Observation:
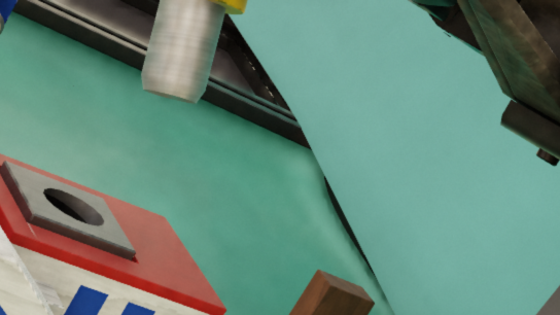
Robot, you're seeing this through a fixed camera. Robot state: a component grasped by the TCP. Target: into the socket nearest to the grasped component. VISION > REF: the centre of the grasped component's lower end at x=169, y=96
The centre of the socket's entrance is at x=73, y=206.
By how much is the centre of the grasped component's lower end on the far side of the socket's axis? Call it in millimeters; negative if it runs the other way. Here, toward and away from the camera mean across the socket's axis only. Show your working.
Lower end at x=169, y=96, socket at x=73, y=206
Gap along the axis ≈ 32.8 mm
Pushed straight in, it lands at x=96, y=225
Its miss has a component of 4.8 px towards the camera
Scale that way ≈ 1.38 px/mm
Offset = 4.8 / 1.38 = 3.5 mm
So: -3.5
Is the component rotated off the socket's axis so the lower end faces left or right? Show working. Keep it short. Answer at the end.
Lower end at x=169, y=96
20 mm back along its center line: x=192, y=5
If it were straight, that would be at x=215, y=15
The difference has a component of 25.1 px left
At about 4.76 px/mm, that's 25.1 / 4.76 = 5.3 mm
Its rear end leans asin(5.3 / 20) = 15° that way, so its lower end points right
So: right
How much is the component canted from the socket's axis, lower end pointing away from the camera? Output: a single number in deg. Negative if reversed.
-18
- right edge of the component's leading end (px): x=198, y=104
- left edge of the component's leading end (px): x=140, y=88
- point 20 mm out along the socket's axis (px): x=117, y=129
